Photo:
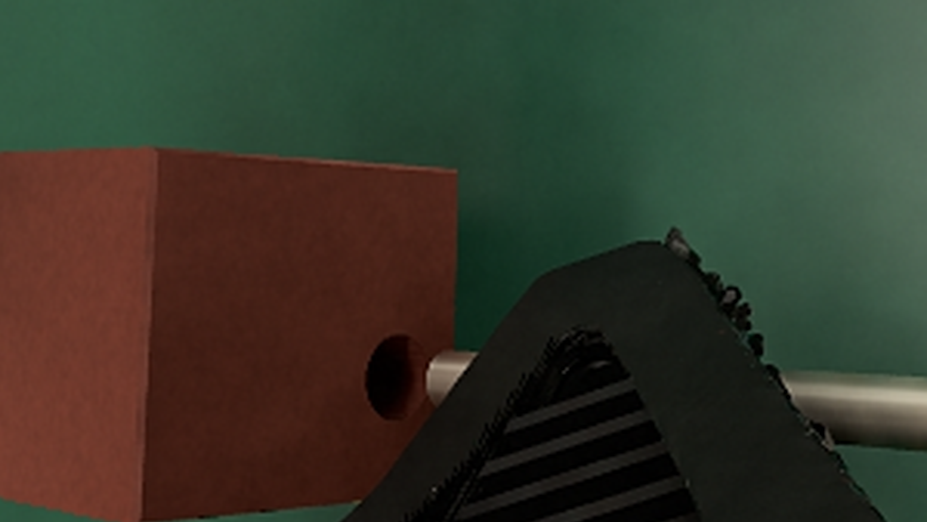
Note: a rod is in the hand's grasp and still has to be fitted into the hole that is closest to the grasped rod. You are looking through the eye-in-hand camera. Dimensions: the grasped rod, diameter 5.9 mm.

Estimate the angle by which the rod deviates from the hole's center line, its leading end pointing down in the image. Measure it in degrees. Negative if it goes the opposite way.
1.0
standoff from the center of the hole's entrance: 4.8 mm
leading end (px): [442, 380]

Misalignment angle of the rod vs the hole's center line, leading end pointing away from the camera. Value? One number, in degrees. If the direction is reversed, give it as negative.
-1.0
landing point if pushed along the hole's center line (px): [410, 376]
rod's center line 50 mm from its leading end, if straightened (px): [863, 420]
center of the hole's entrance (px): [397, 377]
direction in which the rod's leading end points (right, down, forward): [-0.73, 0.07, 0.68]
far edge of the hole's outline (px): [429, 380]

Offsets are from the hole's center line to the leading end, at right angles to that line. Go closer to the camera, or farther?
Closer.

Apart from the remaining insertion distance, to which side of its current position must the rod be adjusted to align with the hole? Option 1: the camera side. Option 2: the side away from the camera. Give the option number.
1
